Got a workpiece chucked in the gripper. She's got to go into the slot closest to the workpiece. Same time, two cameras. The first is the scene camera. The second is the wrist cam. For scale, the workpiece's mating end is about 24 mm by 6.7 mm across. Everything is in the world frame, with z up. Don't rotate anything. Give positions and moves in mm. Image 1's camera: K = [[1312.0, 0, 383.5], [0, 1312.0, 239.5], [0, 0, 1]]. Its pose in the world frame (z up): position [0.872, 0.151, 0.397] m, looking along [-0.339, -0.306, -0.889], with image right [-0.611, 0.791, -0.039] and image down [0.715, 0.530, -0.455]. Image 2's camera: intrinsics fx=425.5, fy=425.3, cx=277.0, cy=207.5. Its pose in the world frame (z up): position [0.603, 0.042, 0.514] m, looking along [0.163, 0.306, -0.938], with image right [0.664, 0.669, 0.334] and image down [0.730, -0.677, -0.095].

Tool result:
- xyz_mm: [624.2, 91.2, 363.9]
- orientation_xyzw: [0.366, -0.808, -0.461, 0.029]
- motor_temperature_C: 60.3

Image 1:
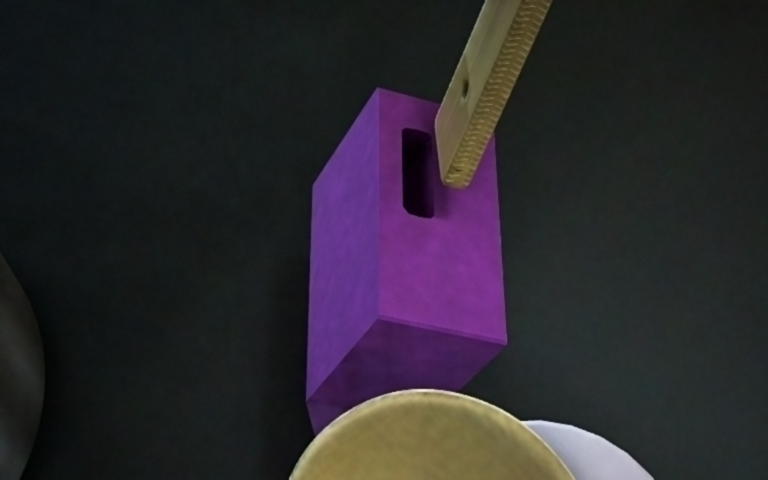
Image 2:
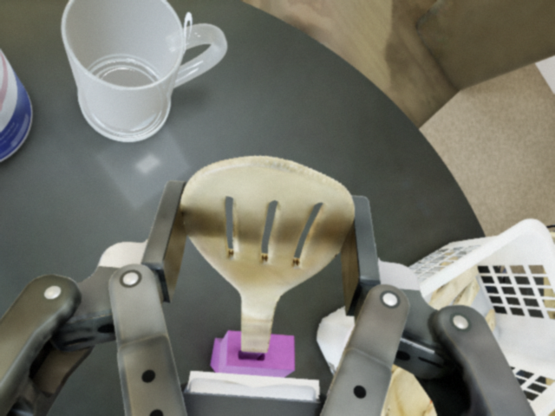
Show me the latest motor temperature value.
60.3 C
